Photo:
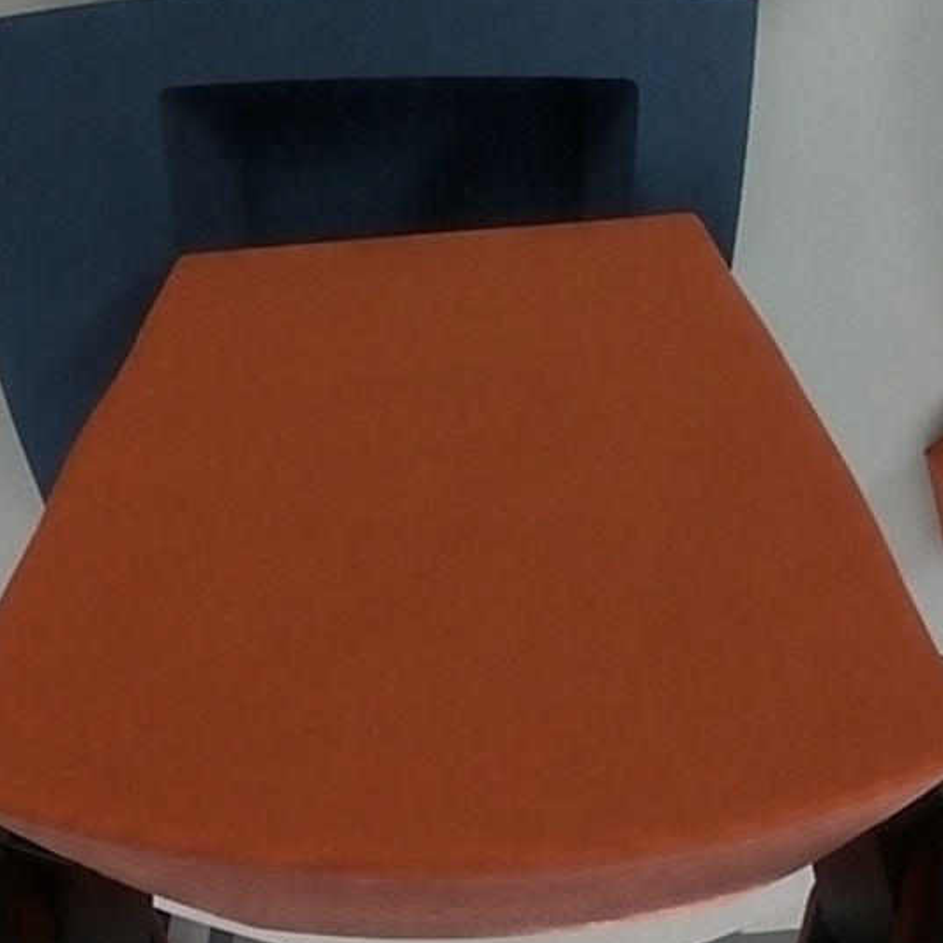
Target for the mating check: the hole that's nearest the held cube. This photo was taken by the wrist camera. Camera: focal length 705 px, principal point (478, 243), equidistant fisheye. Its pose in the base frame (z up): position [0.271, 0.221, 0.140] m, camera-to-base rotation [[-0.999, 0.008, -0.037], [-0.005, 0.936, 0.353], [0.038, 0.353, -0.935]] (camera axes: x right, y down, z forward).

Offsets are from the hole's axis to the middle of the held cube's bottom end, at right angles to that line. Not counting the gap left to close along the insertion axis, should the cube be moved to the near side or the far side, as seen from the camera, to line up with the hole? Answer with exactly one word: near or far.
near
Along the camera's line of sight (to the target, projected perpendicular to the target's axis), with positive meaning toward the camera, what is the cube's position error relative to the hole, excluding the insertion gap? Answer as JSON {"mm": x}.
{"mm": -13.5}
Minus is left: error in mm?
8.3 mm
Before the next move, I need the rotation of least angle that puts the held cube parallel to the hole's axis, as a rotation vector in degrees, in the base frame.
[10, 0, 0]
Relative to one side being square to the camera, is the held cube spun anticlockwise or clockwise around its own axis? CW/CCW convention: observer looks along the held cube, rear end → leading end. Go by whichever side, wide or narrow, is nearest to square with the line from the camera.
Anticlockwise
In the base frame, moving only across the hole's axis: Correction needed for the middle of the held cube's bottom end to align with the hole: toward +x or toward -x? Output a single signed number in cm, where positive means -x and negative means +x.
-0.74
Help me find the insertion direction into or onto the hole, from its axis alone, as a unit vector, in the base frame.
[0.00, 0.00, -1.00]
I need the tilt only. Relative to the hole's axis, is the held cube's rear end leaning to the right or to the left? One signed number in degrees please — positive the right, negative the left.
+1.1
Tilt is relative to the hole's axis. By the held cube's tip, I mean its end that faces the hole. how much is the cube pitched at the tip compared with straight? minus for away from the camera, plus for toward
+9.5°
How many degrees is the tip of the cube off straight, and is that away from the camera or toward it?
9.5°, toward the camera
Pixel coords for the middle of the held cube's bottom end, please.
(456, 431)
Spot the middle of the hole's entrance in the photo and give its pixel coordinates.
(400, 316)
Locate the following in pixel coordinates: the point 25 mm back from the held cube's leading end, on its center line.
(461, 589)
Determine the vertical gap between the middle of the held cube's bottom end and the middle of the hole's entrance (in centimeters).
0.68
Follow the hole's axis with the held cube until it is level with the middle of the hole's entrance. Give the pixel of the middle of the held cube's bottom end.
(456, 403)
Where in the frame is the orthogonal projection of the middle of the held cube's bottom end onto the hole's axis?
(396, 340)
